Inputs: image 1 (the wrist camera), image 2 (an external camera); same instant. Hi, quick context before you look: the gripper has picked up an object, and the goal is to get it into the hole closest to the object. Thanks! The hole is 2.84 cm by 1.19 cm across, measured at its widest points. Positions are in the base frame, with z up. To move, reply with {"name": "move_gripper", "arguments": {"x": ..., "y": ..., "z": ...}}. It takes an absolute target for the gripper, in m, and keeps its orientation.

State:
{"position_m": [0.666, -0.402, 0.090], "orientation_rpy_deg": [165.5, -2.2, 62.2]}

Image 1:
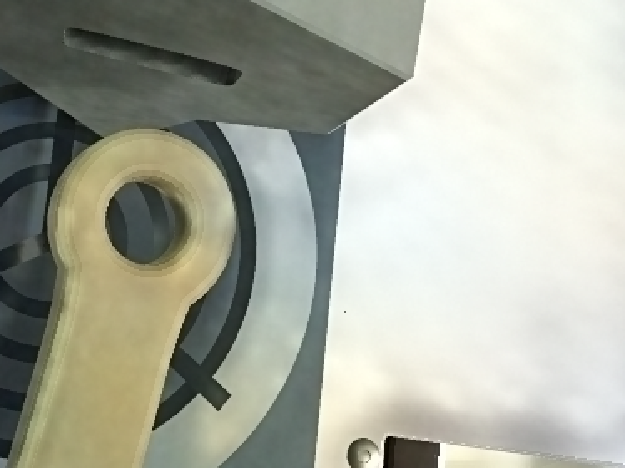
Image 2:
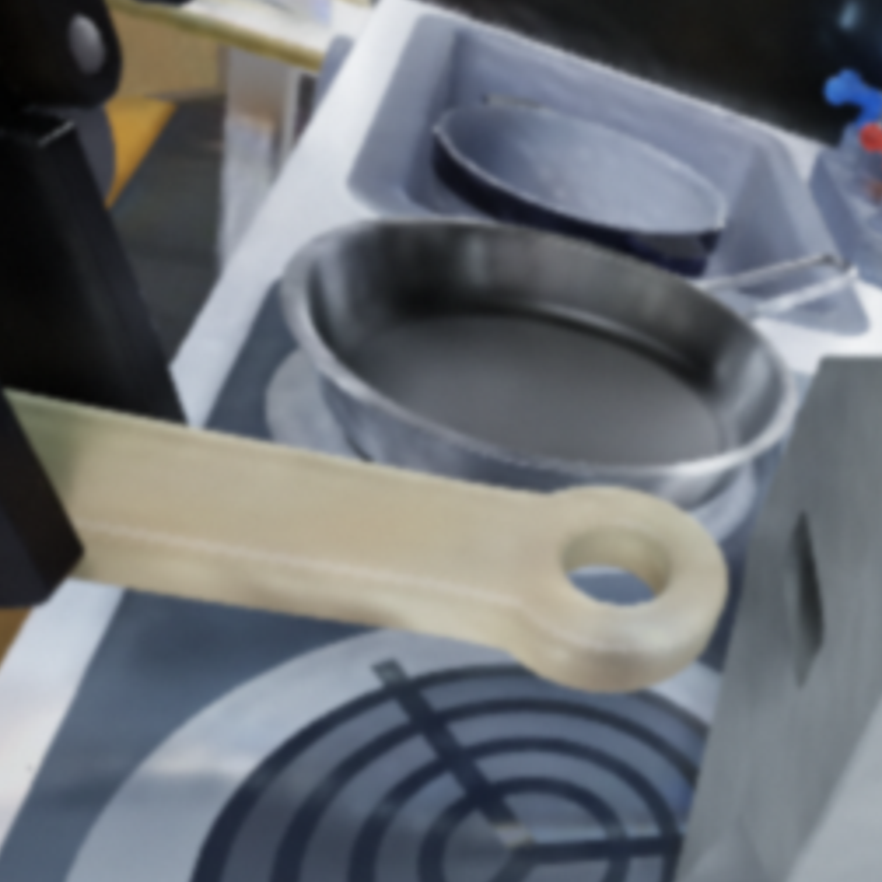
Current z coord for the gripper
0.090
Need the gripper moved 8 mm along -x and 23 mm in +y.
{"name": "move_gripper", "arguments": {"x": 0.658, "y": -0.379, "z": 0.090}}
